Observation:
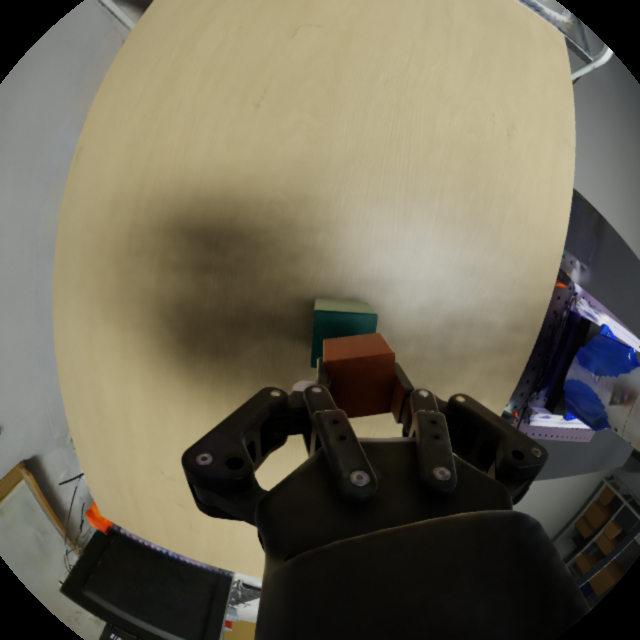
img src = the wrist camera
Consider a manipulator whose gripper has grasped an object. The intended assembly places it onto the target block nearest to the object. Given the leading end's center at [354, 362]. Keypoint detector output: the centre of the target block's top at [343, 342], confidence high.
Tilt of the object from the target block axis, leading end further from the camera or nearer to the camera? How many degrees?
1 degree further
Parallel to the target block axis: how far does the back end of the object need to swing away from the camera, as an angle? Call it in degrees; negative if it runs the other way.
+1
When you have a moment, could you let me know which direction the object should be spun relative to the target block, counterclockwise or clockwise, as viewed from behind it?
Clockwise
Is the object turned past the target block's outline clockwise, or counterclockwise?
counterclockwise
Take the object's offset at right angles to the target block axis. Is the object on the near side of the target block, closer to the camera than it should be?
No
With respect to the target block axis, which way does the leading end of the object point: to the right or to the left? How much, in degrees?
0 degrees
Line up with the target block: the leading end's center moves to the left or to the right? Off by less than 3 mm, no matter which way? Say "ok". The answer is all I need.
Left
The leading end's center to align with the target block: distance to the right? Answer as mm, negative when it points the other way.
-3.7
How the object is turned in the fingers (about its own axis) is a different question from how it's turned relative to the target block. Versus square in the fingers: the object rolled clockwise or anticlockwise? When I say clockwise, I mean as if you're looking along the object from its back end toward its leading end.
Anticlockwise
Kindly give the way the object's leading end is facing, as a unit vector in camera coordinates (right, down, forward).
[0.00, -0.24, 0.97]
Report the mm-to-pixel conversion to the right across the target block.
1.3
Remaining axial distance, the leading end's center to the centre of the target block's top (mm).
32.9 mm
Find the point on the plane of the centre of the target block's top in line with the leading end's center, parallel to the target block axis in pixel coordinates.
[349, 346]
